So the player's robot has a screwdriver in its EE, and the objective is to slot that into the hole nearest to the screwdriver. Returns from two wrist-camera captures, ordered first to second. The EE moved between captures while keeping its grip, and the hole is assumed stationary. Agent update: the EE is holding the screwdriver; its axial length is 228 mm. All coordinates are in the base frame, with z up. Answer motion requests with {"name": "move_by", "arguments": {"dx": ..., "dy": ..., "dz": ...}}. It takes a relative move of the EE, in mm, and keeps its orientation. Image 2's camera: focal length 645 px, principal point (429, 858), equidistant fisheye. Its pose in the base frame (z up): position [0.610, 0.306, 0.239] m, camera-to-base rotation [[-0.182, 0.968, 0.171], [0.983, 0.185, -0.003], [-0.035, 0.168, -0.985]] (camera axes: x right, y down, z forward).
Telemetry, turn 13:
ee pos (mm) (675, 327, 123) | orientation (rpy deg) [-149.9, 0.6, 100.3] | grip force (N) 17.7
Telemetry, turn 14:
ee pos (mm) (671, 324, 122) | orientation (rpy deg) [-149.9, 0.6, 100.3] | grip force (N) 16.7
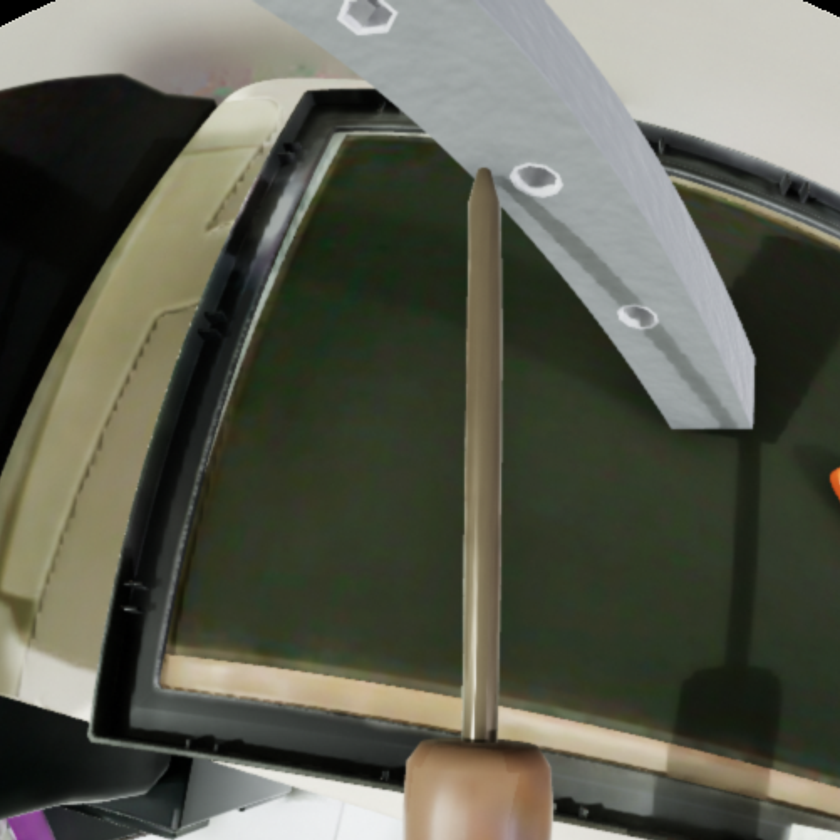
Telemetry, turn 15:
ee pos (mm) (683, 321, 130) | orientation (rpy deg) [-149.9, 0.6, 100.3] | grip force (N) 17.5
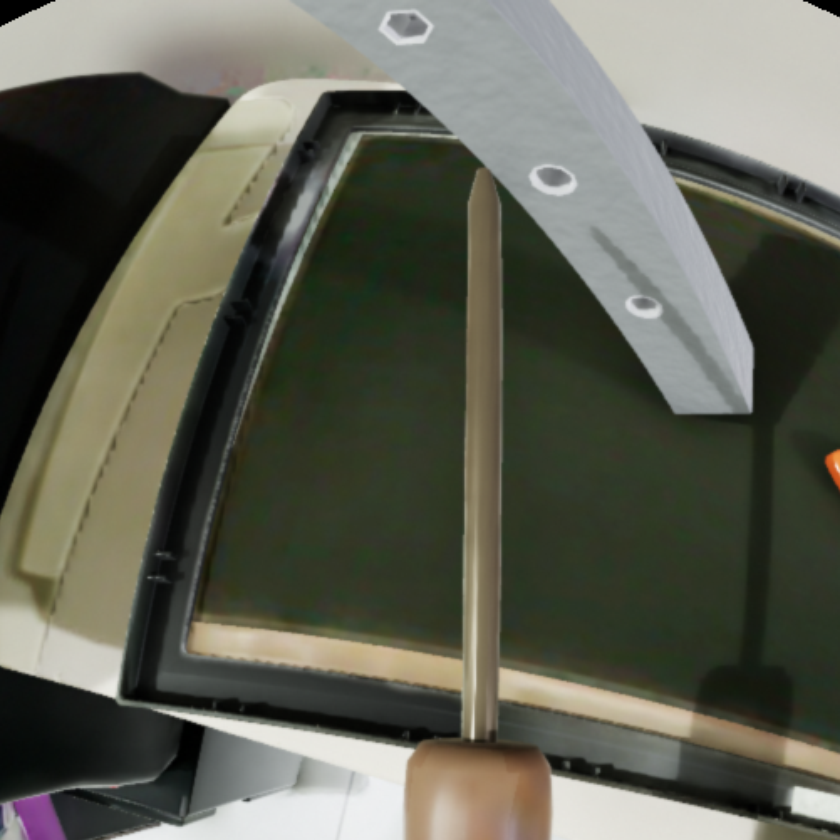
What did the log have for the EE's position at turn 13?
(675, 327, 123)
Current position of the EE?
(683, 321, 130)
